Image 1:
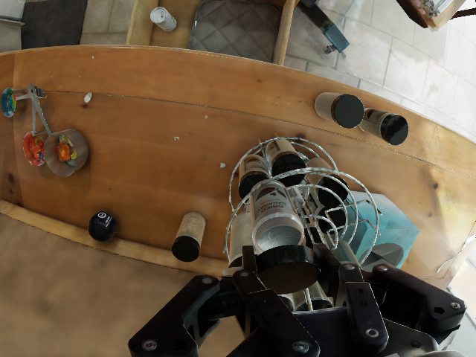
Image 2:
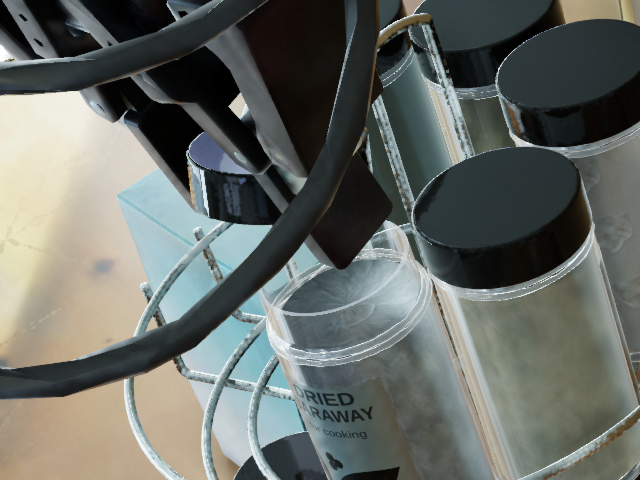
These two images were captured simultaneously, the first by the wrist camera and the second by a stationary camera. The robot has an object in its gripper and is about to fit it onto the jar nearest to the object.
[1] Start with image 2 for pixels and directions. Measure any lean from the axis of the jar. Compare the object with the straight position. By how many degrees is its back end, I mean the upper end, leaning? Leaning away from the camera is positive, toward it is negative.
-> +9°
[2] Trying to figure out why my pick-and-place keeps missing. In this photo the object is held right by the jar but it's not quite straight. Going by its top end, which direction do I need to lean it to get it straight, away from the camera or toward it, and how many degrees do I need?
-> Toward the camera, 9°
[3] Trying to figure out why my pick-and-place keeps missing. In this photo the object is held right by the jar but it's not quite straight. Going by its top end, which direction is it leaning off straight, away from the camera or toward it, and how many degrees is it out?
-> Away from the camera, 9°
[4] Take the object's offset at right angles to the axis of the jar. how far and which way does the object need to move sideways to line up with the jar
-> 5 mm right
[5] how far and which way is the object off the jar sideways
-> 5 mm left
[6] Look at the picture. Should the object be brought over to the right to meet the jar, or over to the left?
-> right
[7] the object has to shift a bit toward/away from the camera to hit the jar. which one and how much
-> away, 5 mm
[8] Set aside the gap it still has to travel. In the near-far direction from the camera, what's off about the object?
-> It's too near the camera.
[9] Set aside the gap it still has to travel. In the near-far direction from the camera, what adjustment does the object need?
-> Move it farther from the camera.
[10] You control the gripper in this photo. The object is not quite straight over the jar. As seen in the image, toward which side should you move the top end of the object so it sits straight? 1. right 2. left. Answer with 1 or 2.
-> 2
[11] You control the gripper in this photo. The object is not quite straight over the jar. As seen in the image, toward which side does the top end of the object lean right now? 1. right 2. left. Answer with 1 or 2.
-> 1
